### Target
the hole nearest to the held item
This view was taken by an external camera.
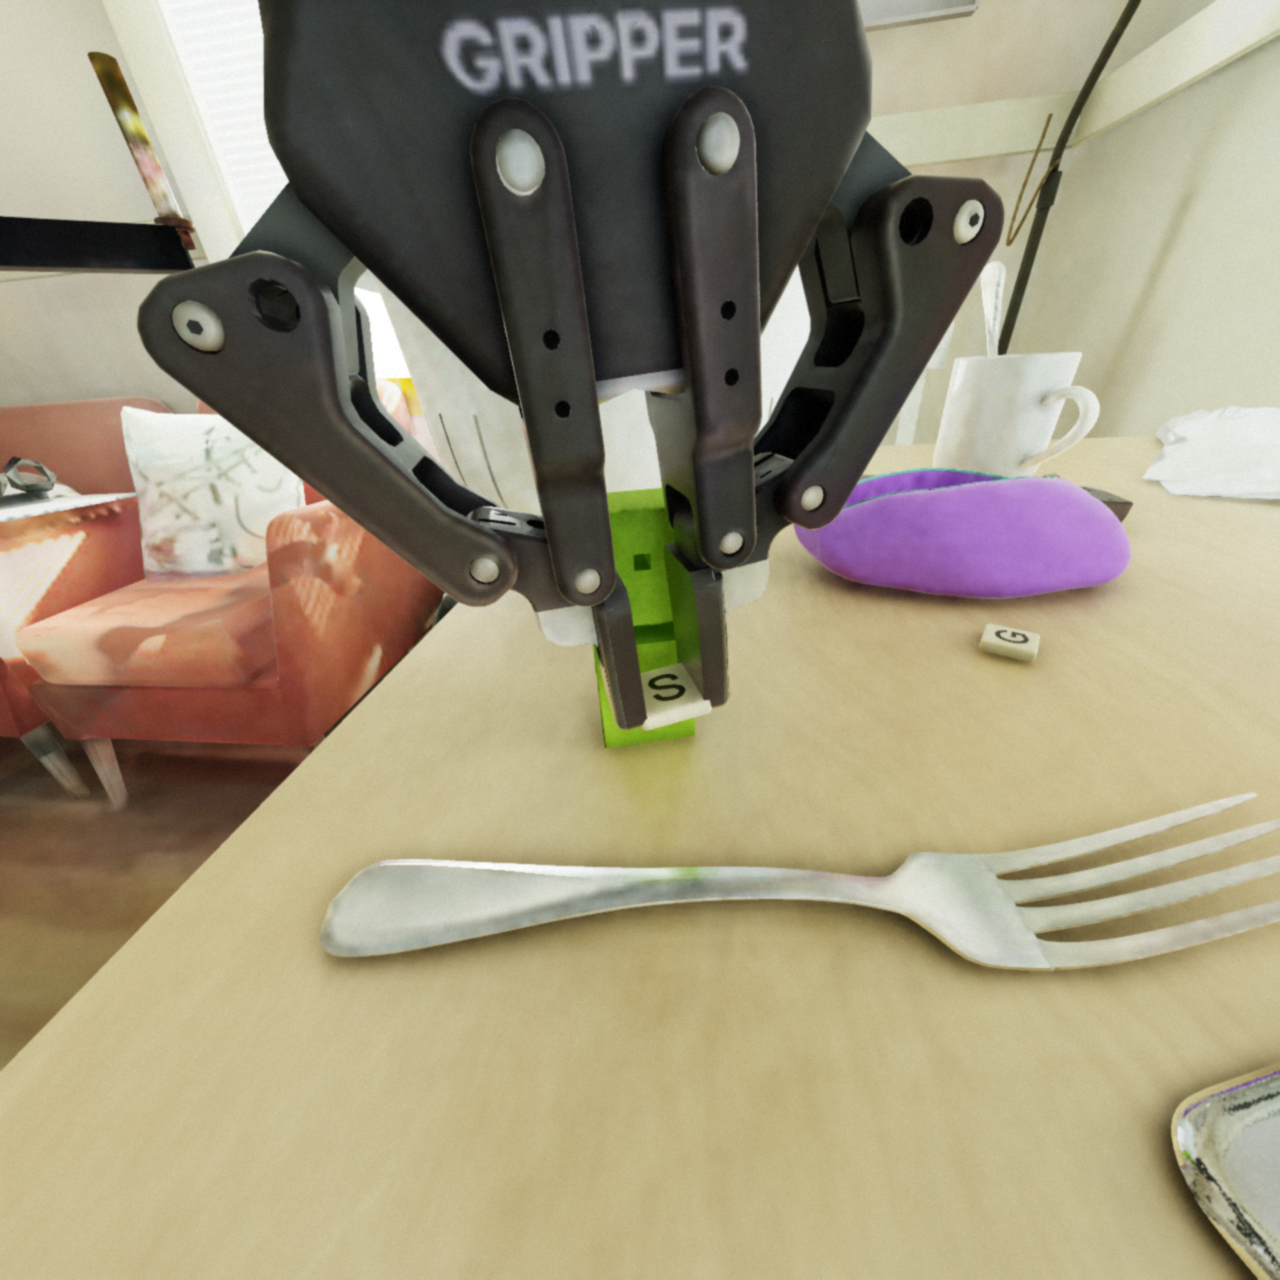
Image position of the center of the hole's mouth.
[645, 634]
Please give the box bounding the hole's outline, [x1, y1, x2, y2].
[610, 620, 680, 647]
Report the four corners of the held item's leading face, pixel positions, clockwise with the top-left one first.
[623, 676], [688, 659], [690, 672], [626, 690]
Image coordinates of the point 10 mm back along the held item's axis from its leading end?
[667, 695]
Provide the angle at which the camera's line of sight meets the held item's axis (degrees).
37
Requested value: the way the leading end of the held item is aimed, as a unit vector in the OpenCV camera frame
[-0.23, -0.48, 0.84]
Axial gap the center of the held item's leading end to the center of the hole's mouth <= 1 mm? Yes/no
no
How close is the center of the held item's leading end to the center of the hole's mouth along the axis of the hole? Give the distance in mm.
12.5 mm
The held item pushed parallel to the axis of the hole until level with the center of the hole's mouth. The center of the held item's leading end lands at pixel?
[650, 651]
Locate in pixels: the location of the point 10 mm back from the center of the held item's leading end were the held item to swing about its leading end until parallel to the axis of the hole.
[664, 695]
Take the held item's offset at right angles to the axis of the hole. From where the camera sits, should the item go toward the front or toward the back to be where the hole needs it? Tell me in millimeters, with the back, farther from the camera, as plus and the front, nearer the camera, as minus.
-6.4 mm
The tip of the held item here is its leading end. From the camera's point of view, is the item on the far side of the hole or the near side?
The far side
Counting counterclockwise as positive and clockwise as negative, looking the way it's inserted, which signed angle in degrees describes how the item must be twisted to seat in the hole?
-6°
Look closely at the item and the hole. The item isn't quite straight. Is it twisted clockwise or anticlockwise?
anticlockwise
